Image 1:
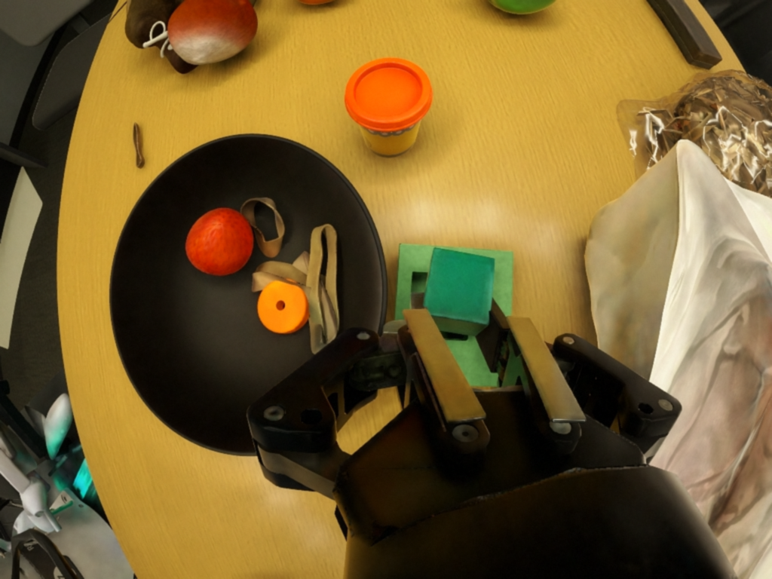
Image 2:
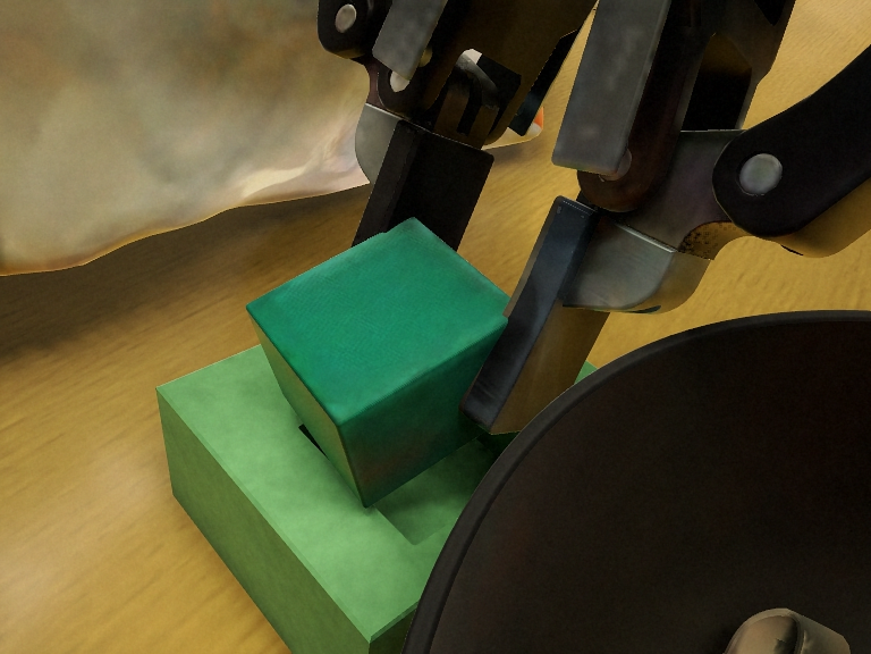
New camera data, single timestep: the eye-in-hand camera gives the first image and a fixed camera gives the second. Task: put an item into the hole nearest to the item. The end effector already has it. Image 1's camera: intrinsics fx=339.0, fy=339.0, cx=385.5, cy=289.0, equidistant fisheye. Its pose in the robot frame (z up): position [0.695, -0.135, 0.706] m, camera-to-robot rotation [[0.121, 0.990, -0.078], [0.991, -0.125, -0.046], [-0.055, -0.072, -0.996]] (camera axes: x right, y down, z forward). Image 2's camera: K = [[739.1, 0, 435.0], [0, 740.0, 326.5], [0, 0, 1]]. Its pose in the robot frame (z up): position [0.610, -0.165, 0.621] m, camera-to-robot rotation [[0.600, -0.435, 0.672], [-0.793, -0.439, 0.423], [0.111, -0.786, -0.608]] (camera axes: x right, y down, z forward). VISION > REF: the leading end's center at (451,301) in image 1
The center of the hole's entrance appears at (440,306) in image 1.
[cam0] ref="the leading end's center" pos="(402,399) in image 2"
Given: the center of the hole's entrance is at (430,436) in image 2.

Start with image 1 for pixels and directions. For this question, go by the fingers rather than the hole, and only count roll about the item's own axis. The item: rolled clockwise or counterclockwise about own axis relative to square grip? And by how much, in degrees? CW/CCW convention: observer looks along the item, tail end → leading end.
9 degrees clockwise
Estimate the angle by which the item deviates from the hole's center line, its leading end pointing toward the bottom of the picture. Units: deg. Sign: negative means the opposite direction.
16
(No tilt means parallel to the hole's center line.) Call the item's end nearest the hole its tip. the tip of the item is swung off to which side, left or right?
left
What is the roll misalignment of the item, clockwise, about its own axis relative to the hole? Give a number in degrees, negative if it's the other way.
7
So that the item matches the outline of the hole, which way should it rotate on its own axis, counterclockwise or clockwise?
counterclockwise
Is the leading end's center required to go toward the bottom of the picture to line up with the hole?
yes
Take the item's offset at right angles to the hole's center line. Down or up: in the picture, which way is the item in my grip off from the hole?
up
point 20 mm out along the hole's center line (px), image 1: (444,305)
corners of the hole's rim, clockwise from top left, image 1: (411,271), (471,274), (468,341), (407,338)
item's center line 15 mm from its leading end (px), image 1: (456,291)
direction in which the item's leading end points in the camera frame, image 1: [0.03, 0.34, 0.94]
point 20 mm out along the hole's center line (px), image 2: (442,354)
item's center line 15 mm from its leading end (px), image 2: (390,345)
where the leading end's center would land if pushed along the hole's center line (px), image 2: (399,426)
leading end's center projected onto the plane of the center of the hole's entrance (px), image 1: (450,301)
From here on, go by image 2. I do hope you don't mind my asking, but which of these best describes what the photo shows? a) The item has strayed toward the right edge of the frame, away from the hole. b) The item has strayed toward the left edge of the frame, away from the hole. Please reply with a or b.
b
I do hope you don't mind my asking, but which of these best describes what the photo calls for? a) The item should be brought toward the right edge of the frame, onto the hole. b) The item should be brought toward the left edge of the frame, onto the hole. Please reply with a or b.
a
